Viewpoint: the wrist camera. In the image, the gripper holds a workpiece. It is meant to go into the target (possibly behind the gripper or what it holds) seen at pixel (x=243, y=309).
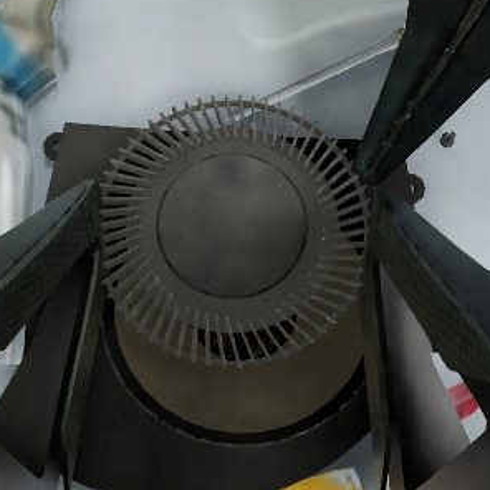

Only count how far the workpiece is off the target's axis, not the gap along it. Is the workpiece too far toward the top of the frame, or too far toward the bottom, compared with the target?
Too far toward the top
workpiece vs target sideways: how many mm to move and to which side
2.4 mm, right
